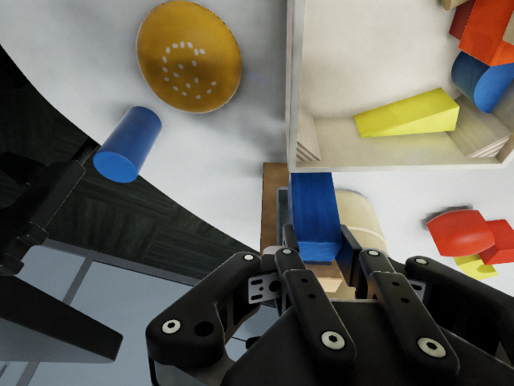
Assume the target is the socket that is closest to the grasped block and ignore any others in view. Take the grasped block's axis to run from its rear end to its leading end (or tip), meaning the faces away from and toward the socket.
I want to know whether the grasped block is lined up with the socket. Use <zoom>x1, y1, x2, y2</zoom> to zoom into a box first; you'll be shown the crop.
<zoom>250, 170, 410, 330</zoom>
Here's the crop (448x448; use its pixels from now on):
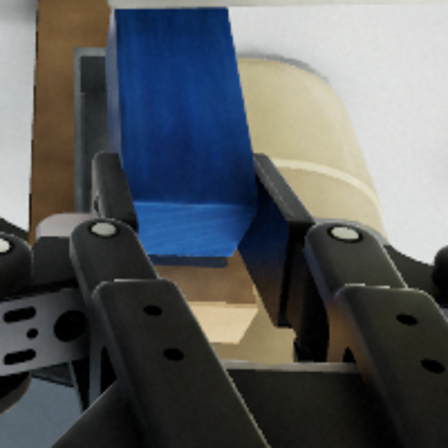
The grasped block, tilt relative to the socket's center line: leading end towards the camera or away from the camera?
away
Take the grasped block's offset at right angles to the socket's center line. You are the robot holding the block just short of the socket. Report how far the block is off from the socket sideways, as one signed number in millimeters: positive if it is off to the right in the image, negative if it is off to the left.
+5.7 mm
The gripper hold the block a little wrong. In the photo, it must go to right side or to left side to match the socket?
Left side
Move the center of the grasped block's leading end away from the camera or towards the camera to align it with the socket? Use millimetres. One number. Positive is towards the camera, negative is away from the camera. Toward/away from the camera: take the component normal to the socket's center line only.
-2.4
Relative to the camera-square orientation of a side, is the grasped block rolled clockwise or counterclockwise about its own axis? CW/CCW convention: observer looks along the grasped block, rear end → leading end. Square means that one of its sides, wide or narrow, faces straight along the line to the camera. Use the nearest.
counterclockwise
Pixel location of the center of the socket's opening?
(141, 143)
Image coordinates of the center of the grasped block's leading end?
(162, 146)
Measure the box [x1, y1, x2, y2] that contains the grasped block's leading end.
[104, 54, 233, 258]
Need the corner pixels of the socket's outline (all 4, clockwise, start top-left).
(79, 55), (188, 59), (219, 254), (82, 248)
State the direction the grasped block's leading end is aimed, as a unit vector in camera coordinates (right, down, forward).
[0.02, 0.58, 0.81]
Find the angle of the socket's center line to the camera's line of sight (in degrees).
38
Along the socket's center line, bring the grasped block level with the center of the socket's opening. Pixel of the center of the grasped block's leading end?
(160, 155)
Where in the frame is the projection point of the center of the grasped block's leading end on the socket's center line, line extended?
(143, 134)
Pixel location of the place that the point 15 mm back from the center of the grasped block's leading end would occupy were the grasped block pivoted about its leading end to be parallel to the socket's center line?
(172, 111)
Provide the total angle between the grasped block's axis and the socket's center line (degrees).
7
